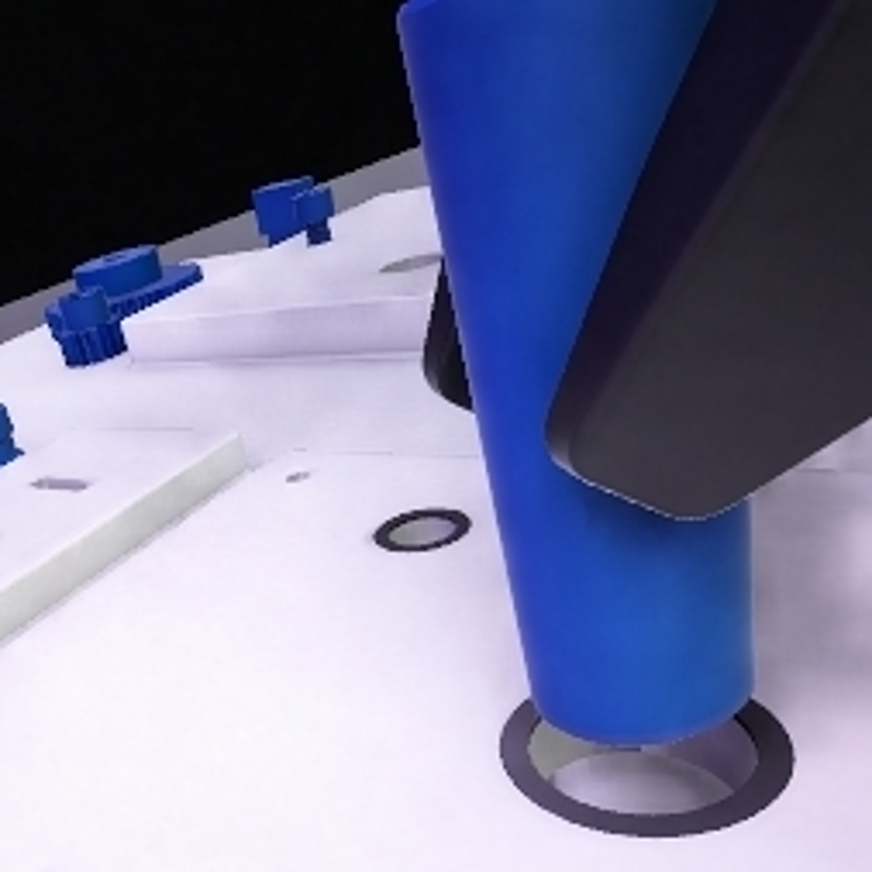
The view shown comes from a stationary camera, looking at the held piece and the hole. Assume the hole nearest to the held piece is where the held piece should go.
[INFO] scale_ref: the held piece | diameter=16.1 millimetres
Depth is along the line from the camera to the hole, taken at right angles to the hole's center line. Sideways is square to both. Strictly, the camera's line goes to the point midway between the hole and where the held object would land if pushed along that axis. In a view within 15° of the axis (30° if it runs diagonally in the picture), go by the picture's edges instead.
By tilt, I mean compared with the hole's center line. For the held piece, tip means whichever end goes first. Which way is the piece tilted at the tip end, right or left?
Right
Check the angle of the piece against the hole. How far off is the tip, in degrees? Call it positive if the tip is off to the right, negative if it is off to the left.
+6°
